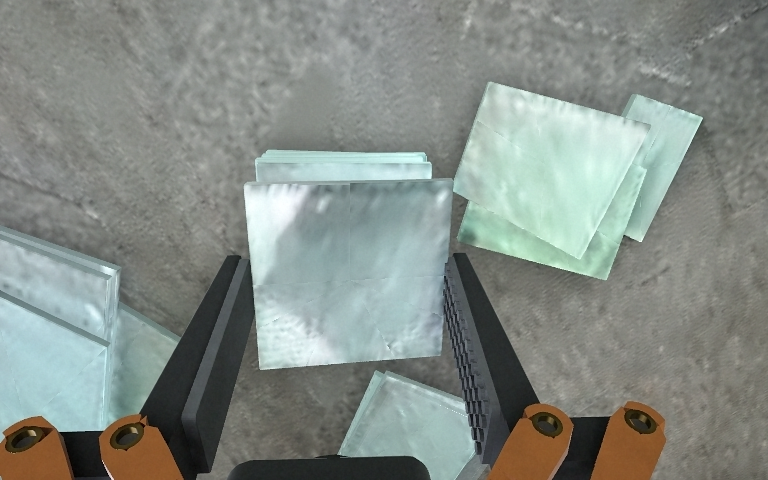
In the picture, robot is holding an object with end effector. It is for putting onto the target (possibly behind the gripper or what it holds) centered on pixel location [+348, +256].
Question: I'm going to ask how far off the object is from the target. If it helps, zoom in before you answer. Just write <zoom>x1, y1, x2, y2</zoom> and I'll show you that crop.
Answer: <zoom>210, 100, 550, 440</zoom>
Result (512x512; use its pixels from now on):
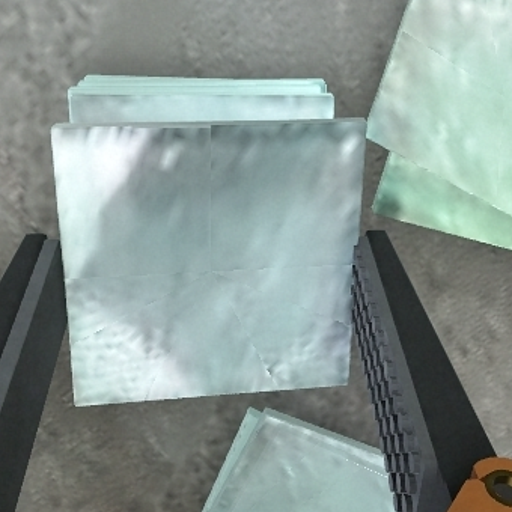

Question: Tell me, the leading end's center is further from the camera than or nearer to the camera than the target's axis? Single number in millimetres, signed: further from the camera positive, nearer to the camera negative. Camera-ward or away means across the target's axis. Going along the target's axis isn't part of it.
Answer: +0.1

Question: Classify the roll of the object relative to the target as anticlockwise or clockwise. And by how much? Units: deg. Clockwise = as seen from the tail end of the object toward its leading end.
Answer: 0 degrees

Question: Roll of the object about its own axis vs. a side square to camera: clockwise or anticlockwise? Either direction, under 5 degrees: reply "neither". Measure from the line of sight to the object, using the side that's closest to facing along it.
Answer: neither

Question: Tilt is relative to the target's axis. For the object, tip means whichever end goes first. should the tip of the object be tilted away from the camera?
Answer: yes

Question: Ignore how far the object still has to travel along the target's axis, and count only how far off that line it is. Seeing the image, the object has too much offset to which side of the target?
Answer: The right

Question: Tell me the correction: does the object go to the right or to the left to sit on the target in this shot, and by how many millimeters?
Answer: To the left, 0.8 millimeters

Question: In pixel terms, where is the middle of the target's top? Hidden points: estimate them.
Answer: [208, 236]

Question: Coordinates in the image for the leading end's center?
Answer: [211, 266]

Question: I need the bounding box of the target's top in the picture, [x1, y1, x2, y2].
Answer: [68, 94, 340, 364]

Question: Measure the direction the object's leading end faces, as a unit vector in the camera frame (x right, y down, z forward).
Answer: [-0.04, -0.38, 0.92]

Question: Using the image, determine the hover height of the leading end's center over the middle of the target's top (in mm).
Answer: 18.5 mm

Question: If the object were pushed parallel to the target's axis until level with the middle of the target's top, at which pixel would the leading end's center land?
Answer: [211, 236]
